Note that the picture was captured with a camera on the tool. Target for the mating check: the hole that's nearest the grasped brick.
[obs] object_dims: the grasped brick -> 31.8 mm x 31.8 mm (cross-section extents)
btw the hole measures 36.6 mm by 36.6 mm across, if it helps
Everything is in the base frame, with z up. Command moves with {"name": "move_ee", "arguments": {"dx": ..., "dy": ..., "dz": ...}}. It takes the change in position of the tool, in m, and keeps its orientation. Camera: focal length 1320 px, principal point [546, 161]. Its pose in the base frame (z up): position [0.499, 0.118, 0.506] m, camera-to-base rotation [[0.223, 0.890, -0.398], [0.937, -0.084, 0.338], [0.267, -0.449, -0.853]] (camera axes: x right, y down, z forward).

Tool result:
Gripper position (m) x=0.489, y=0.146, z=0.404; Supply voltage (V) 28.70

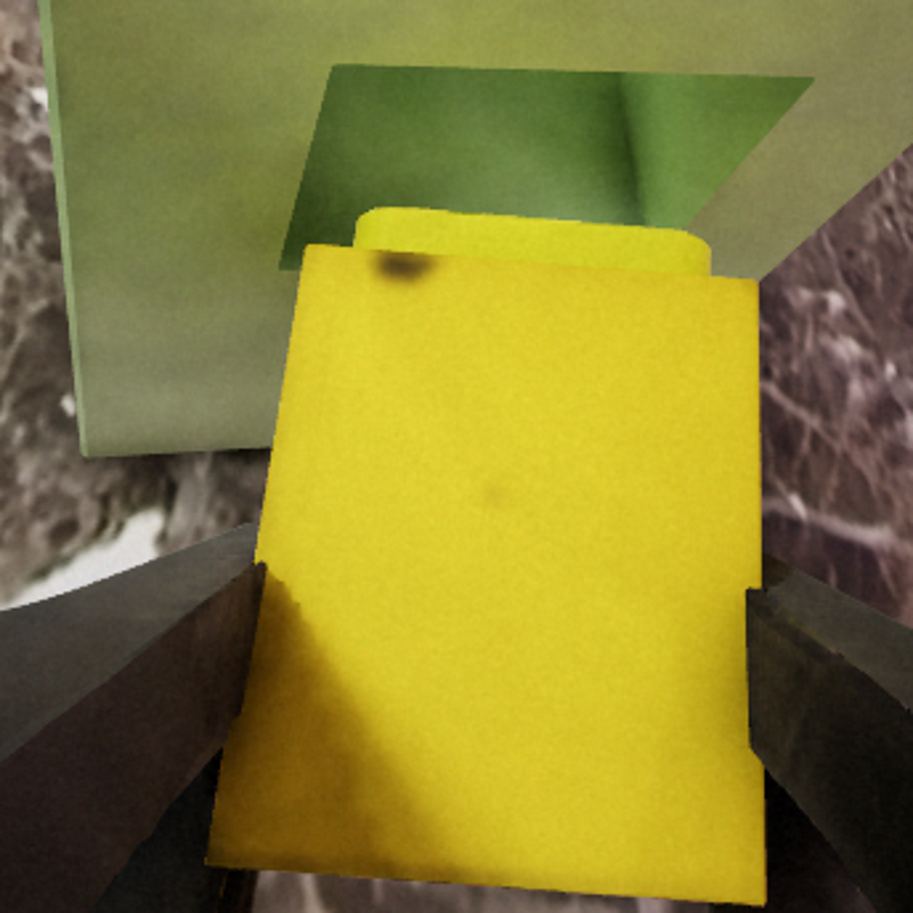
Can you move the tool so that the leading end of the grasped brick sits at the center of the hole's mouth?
{"name": "move_ee", "arguments": {"dx": -0.008, "dy": 0.001, "dz": 0.002}}
